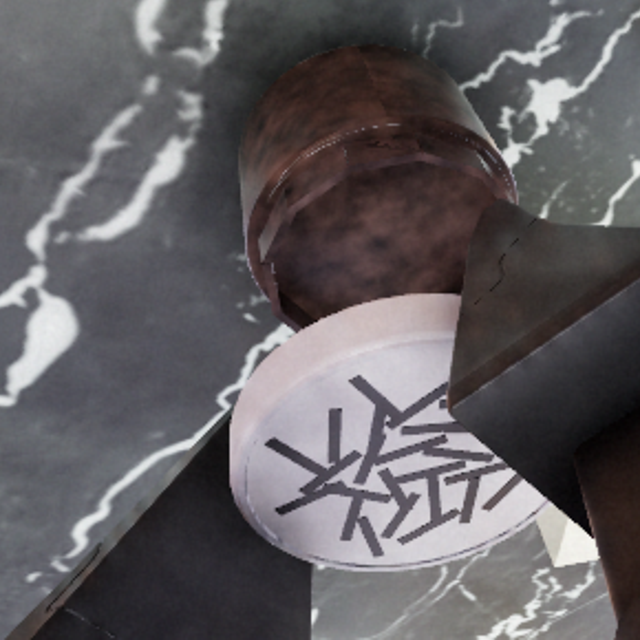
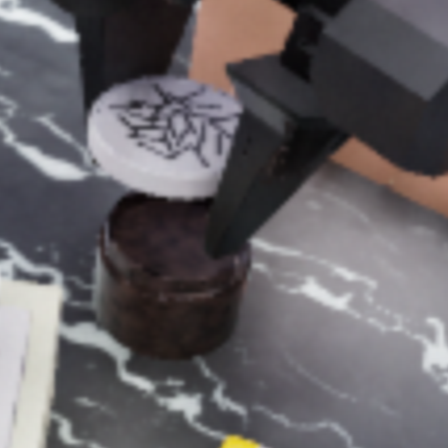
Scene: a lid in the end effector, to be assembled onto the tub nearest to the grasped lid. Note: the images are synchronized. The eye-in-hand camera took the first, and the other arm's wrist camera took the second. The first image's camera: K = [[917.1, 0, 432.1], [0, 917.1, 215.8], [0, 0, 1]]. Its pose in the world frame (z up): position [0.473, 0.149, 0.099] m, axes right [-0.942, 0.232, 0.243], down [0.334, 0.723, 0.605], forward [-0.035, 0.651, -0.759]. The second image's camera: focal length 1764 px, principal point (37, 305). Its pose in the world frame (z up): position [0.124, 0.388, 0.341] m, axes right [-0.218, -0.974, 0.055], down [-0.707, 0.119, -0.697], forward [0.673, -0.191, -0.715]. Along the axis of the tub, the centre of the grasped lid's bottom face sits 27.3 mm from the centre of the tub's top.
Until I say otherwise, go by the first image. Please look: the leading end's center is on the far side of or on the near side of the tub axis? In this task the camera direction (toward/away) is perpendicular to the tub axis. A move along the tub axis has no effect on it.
far side
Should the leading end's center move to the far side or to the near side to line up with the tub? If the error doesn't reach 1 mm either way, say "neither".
near side
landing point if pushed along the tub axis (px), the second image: (162, 218)
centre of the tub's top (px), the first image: (396, 264)
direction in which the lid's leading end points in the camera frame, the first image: [-0.16, -0.60, 0.78]
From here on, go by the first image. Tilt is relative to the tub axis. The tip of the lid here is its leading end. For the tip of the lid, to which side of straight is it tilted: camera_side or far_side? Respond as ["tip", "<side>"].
["tip", "far_side"]
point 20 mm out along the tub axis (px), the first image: (426, 355)
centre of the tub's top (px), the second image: (177, 230)
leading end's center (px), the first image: (406, 421)
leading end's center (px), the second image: (172, 147)
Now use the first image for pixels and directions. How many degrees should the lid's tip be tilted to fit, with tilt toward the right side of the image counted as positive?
-4°
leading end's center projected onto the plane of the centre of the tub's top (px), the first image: (369, 289)
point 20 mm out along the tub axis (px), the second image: (185, 178)
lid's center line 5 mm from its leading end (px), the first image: (412, 449)
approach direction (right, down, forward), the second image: [-0.05, 0.70, 0.71]
